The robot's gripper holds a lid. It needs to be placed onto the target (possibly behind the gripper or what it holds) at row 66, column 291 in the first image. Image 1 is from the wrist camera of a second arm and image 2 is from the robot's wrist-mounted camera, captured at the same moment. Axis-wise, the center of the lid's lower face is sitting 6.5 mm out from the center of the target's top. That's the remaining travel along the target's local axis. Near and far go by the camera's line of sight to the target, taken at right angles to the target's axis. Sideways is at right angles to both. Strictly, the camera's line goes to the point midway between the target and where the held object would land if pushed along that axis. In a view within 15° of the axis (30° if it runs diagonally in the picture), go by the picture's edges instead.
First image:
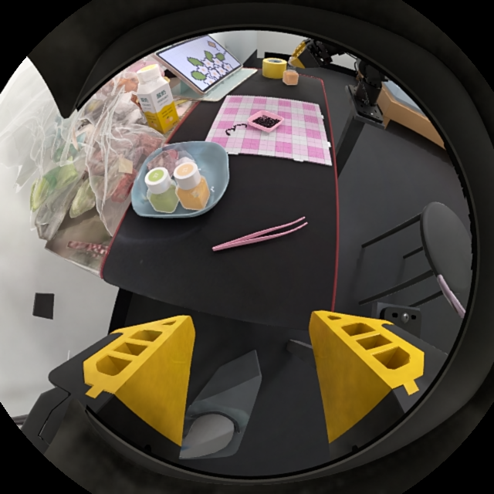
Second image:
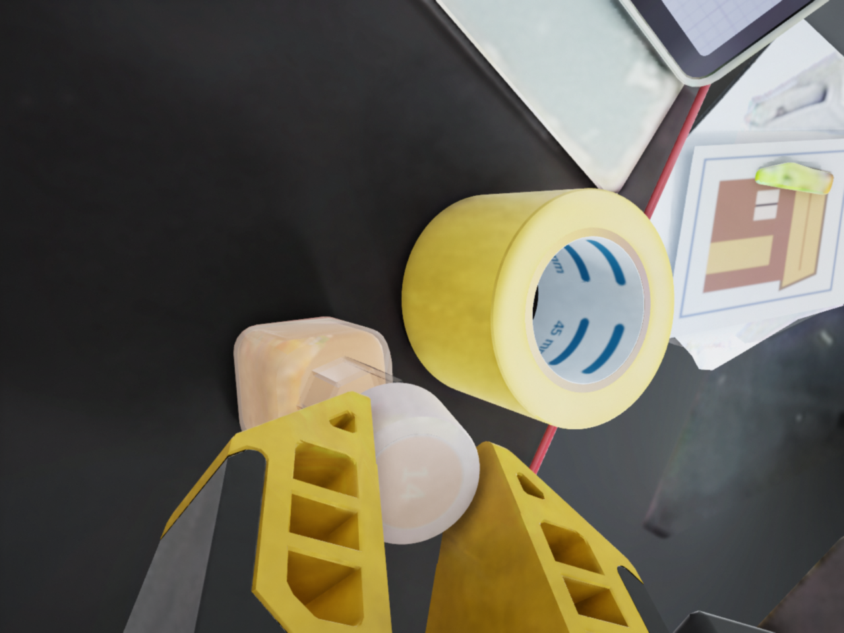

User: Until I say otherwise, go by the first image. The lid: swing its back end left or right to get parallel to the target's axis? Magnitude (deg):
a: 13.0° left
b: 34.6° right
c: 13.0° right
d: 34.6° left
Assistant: a
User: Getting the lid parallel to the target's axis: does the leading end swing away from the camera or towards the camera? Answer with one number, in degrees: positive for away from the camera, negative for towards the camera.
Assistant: -7.8
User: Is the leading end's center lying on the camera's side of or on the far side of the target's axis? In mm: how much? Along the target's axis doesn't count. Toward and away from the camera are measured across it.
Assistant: 4.2 mm to the far side
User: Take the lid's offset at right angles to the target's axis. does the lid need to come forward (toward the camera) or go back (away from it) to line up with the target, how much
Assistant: forward, 4.2 mm
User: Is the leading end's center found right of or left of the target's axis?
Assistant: Right
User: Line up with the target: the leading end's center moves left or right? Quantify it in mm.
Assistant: 3.0 mm left
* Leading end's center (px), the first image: [293, 64]
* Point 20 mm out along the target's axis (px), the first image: [292, 60]
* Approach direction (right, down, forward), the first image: [0.02, 0.37, 0.93]
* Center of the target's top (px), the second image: [367, 417]
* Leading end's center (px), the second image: [390, 442]
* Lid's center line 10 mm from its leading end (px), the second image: [403, 463]
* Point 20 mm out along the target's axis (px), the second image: [411, 440]
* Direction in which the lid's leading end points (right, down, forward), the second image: [-0.30, -0.26, 0.92]
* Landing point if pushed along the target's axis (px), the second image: [377, 435]
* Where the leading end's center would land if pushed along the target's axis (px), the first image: [292, 66]
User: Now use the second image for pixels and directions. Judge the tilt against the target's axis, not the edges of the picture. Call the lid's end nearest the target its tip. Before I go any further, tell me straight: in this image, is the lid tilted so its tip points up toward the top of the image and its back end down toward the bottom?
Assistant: Yes
